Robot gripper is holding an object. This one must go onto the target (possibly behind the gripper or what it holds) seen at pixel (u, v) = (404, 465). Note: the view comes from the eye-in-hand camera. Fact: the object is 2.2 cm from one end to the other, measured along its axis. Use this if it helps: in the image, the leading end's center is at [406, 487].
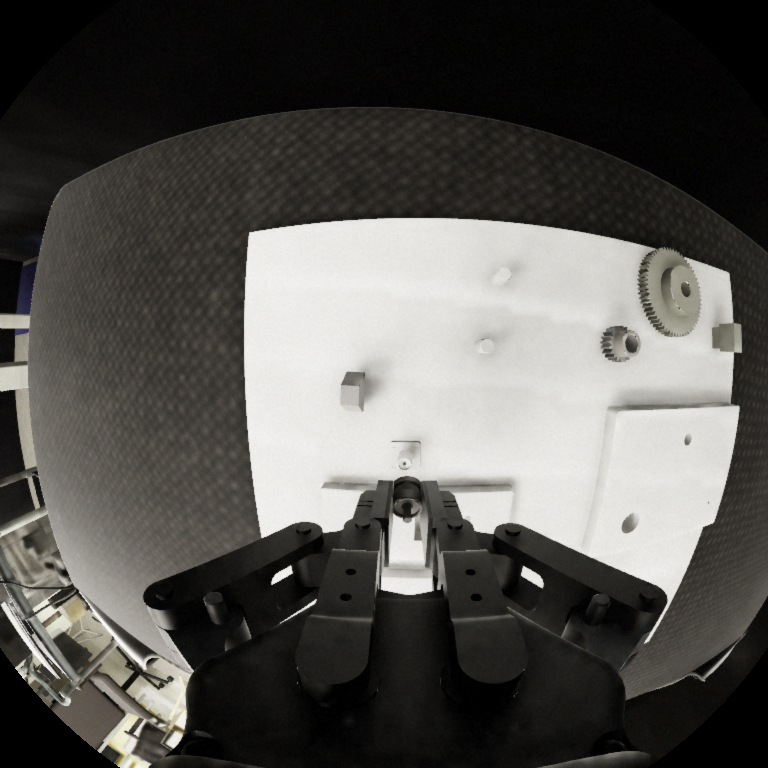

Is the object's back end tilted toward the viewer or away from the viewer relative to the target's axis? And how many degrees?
away, 16°

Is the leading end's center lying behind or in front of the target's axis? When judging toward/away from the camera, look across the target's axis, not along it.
behind
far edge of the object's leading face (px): [405, 498]
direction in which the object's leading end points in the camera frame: [0.05, -0.36, 0.93]
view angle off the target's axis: 20°
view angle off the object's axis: 40°
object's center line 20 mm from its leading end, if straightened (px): [405, 506]
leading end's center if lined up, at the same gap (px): [402, 482]
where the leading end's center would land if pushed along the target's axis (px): [407, 469]
